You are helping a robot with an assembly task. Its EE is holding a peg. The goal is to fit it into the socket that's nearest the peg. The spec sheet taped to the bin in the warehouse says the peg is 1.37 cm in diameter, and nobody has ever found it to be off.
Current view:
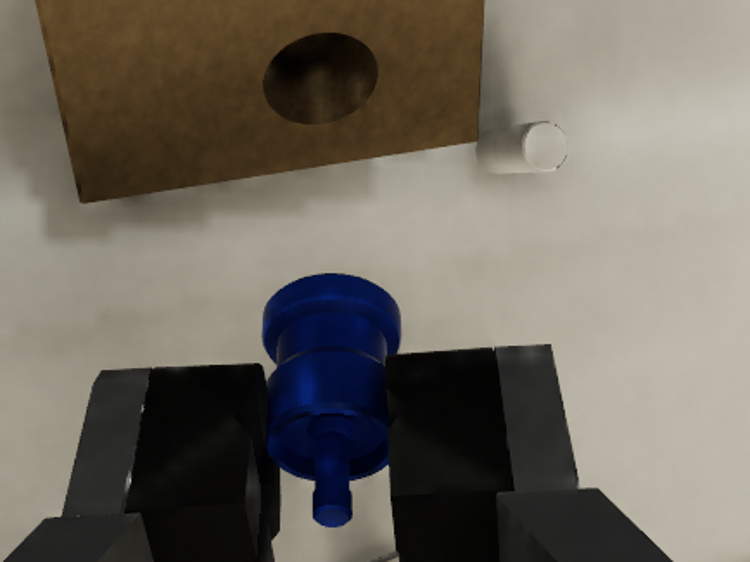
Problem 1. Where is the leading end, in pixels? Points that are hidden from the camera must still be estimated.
x=331, y=315

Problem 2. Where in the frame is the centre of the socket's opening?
x=320, y=79

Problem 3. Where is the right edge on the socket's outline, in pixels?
x=377, y=64

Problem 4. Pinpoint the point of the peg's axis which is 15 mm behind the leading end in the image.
x=332, y=450

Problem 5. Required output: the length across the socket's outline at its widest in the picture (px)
117

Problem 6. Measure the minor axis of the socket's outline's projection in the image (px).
89

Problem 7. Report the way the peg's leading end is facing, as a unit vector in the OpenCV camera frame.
[0.00, -0.63, 0.77]

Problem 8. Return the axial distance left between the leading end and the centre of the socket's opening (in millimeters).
36

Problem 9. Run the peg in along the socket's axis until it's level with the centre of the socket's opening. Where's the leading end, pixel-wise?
x=276, y=88

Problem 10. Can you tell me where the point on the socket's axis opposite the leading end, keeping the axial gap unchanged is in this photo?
x=386, y=304

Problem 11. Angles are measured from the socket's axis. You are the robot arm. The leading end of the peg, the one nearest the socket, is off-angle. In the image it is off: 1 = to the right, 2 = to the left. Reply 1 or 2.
1

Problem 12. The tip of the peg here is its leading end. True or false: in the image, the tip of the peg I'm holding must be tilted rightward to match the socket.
False
